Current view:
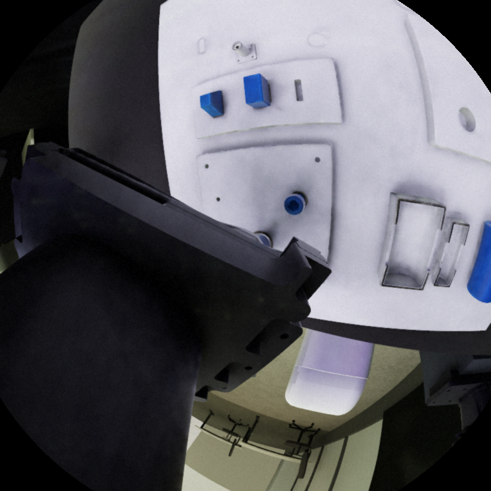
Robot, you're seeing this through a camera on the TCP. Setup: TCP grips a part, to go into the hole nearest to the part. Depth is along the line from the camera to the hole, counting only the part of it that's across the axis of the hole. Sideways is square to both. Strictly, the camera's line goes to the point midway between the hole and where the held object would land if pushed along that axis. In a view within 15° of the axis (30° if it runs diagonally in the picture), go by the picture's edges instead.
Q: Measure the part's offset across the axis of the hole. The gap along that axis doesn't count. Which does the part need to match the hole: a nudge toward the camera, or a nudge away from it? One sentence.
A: It needs a nudge away from the camera.
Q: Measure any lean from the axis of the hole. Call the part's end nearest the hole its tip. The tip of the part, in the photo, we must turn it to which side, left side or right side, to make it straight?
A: left
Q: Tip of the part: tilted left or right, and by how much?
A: Right by 14°
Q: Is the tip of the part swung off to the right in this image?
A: Yes.
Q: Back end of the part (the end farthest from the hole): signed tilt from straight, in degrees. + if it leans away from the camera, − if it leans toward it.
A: -11°
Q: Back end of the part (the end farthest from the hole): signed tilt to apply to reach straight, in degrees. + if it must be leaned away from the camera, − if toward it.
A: 11°
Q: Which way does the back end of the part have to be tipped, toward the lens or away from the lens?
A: Away from the lens
